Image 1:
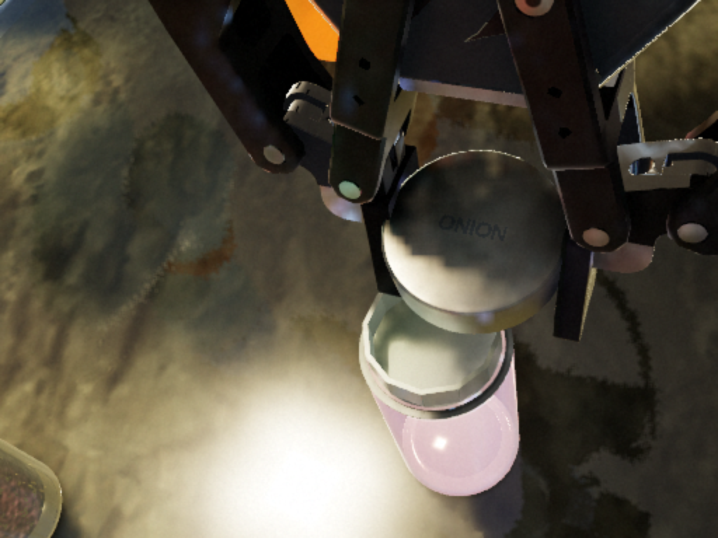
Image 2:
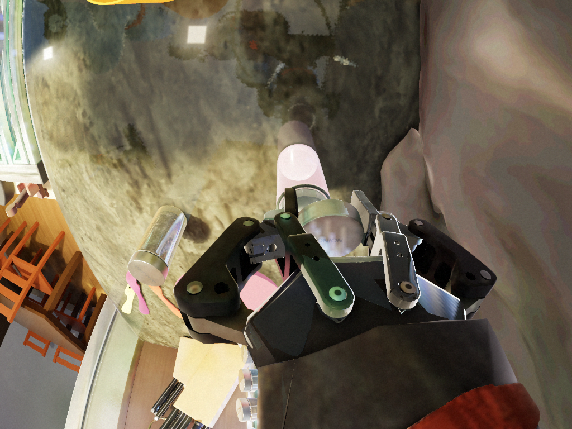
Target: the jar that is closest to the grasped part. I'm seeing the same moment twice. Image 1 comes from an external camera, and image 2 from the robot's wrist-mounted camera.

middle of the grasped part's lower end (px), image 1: (476, 251)
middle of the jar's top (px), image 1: (430, 329)
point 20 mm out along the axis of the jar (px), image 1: (421, 293)
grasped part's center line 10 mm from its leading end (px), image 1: (473, 233)
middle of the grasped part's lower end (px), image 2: (326, 224)
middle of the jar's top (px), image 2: (305, 216)
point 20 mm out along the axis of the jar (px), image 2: (307, 235)
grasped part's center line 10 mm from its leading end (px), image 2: (328, 236)
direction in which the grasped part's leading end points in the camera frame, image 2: [-0.02, -0.71, 0.70]
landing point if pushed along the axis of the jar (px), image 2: (321, 202)
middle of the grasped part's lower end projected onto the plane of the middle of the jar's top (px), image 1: (482, 296)

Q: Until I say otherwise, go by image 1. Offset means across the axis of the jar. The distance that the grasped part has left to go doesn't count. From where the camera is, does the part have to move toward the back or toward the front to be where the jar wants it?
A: front

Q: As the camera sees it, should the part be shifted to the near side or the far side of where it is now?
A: the near side

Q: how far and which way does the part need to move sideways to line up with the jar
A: 15.3 mm left

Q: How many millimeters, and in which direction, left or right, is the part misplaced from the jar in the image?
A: 15.3 mm, right

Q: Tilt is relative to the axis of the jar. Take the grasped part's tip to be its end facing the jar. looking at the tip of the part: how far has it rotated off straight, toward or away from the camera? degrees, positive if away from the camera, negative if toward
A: +6°

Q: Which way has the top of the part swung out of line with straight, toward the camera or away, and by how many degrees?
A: Toward the camera, 6°

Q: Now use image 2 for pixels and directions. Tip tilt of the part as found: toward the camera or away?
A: As found, the tip is tilted 6° toward the camera.

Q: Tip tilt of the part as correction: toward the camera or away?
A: As correction, the tip should be tilted 6° away from the camera.
